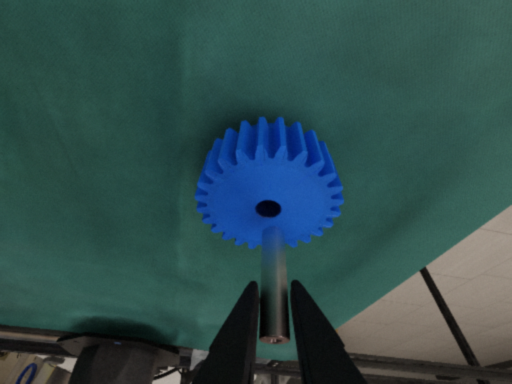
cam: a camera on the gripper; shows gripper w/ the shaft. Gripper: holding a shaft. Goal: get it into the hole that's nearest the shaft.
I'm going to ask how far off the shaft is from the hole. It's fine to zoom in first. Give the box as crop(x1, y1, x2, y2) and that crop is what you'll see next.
crop(200, 160, 340, 300)
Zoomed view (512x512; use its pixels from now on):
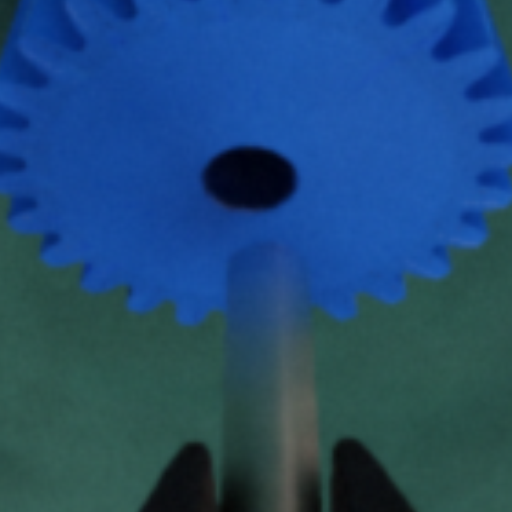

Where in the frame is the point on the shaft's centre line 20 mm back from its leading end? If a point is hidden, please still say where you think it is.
(269, 393)

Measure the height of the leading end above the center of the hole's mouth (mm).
11 mm

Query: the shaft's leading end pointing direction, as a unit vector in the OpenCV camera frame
[0.04, -0.71, 0.70]

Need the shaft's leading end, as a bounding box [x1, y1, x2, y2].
[226, 240, 308, 287]

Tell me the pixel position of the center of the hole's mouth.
(249, 181)

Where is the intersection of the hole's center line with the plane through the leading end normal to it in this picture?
(249, 237)

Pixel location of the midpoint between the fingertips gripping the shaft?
(272, 483)

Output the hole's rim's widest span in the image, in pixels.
90 px

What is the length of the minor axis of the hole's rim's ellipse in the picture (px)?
61 px

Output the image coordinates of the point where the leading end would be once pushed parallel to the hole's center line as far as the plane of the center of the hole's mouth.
(266, 208)

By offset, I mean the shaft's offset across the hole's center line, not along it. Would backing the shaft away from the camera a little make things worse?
Yes

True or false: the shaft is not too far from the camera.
False

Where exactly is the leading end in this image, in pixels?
(267, 264)

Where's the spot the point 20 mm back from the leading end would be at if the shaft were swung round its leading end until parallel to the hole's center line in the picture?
(270, 389)
